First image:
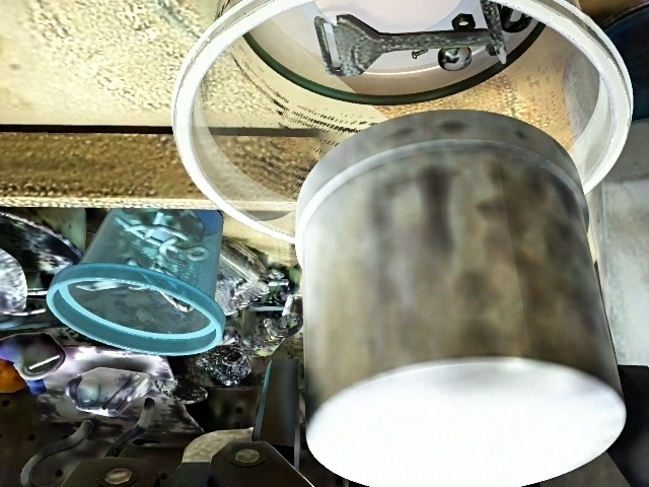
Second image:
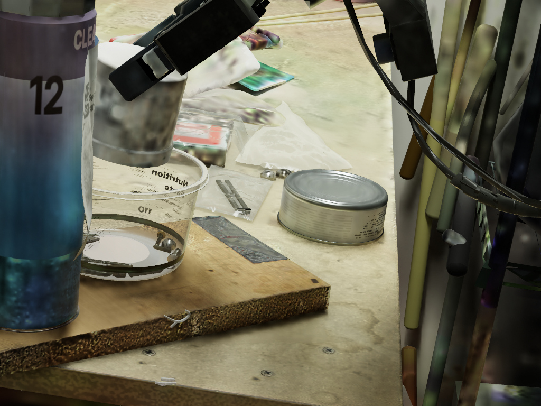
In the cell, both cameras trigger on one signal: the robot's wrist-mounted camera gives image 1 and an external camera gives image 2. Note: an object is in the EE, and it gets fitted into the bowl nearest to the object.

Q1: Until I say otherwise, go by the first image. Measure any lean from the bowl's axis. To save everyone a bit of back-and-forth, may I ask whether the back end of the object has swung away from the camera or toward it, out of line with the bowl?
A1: Toward
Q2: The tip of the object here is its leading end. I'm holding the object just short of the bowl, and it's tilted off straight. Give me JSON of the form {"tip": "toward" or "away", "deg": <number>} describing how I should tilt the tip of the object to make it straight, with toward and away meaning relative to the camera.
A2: {"tip": "toward", "deg": 9}
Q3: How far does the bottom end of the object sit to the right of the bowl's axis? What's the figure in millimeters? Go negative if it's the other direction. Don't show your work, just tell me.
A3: 10.3
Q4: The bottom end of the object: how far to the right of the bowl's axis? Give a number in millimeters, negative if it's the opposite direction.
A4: 10.3
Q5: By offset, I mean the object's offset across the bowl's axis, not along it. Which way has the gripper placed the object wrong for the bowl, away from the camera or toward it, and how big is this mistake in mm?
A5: Away from the camera, 4.0 mm.
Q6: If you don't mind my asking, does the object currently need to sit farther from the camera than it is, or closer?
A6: closer
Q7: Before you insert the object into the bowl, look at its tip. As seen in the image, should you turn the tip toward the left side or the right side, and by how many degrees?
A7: The right side, 3 degrees
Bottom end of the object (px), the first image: (436,216)
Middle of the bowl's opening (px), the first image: (393,151)
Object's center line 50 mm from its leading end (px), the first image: (459,398)
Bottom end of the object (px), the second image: (118,143)
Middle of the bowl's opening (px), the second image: (122,164)
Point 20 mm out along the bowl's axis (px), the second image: (125,136)
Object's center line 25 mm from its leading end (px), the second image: (127,109)
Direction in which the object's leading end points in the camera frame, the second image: [-0.29, 0.88, 0.37]
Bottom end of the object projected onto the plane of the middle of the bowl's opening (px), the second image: (115,168)
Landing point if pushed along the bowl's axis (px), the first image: (433,158)
